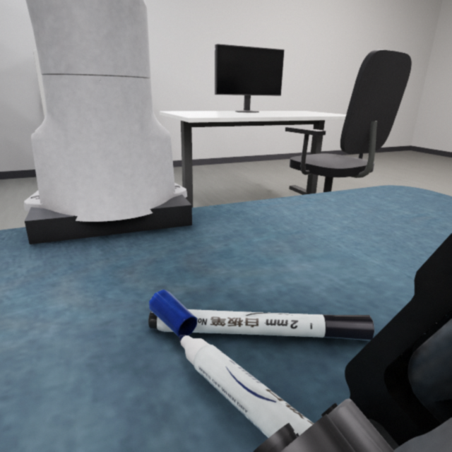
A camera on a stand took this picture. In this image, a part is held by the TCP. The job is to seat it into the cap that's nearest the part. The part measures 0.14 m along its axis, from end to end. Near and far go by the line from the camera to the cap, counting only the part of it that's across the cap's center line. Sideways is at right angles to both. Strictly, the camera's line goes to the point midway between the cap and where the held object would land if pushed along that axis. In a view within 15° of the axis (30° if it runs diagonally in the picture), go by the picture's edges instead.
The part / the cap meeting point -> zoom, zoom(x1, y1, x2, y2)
zoom(120, 280, 220, 380)
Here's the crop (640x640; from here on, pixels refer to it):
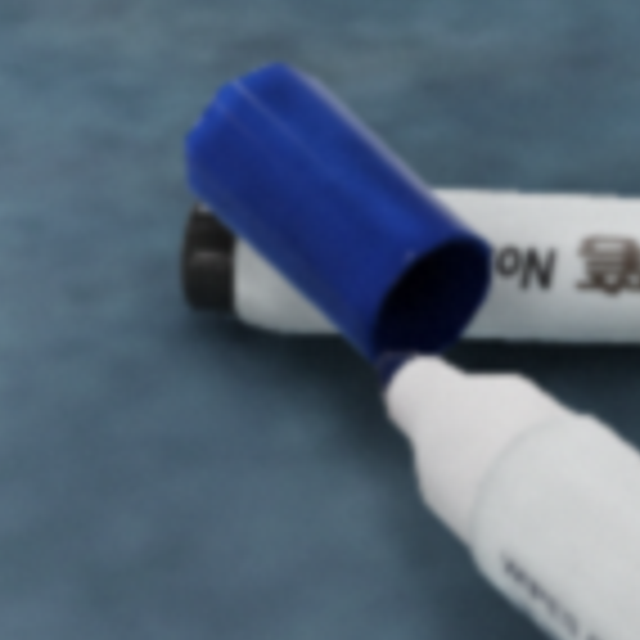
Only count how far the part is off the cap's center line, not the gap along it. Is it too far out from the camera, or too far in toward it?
Too far in toward the camera, 2.9 mm.
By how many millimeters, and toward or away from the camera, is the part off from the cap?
2.9 mm toward the camera.
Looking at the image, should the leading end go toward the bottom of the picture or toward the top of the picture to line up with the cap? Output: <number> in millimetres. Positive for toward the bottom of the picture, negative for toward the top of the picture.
-6.6
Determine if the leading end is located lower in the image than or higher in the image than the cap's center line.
lower
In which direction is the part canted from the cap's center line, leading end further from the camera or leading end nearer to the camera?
further
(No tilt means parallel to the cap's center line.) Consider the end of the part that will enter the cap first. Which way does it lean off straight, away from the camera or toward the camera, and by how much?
Away from the camera, 15°
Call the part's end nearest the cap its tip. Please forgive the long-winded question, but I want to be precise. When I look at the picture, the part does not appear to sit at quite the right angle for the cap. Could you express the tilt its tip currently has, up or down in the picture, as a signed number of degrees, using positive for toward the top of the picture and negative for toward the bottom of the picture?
-3°
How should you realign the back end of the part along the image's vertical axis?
Tilt it down
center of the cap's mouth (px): (432, 303)
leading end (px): (384, 361)
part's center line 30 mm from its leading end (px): (571, 522)
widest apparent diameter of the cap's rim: 146 px
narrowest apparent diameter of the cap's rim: 79 px
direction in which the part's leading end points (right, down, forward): [-0.60, -0.17, 0.78]
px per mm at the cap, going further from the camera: 6.1
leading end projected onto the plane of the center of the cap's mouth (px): (368, 346)
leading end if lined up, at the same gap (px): (447, 317)
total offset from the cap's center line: 7.2 mm
